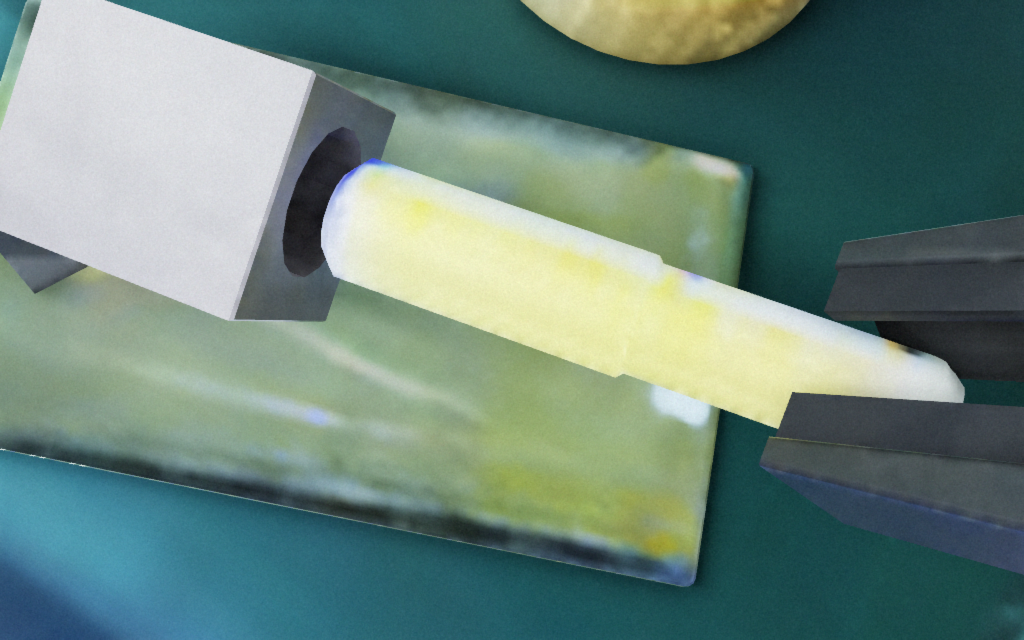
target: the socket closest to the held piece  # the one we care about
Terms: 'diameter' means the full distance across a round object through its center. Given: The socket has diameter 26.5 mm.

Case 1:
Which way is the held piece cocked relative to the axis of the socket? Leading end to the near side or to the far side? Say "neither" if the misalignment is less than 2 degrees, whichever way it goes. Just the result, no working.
Near side
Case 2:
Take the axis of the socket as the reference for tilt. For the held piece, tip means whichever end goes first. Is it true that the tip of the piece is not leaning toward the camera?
No
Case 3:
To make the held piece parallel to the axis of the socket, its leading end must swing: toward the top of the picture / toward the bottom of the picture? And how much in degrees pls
1 degree up
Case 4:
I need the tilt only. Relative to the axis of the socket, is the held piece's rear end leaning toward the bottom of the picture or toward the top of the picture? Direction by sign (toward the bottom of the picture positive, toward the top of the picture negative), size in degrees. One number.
-1
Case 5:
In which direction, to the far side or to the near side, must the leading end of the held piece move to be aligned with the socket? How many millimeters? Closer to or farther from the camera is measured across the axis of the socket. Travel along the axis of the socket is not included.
0 mm
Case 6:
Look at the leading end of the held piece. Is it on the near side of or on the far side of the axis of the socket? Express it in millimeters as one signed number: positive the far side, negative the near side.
0
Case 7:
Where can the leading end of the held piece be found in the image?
(340, 212)
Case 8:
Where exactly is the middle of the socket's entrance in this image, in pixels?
(323, 203)
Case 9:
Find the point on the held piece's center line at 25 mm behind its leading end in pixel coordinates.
(477, 260)
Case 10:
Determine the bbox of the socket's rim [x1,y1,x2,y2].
[282, 127, 361, 277]
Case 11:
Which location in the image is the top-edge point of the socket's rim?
(350, 127)
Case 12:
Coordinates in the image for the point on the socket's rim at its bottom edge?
(296, 278)
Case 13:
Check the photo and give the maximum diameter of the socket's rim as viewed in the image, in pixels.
158
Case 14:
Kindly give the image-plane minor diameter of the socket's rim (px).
61
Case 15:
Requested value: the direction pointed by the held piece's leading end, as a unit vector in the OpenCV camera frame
[-0.93, -0.33, 0.17]
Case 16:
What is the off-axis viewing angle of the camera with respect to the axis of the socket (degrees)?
68
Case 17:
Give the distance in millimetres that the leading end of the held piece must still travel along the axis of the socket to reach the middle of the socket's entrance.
3 mm
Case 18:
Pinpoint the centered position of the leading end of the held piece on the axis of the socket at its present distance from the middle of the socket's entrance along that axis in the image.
(341, 209)
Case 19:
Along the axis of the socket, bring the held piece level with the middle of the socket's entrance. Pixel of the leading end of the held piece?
(323, 205)
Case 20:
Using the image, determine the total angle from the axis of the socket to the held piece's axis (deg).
3
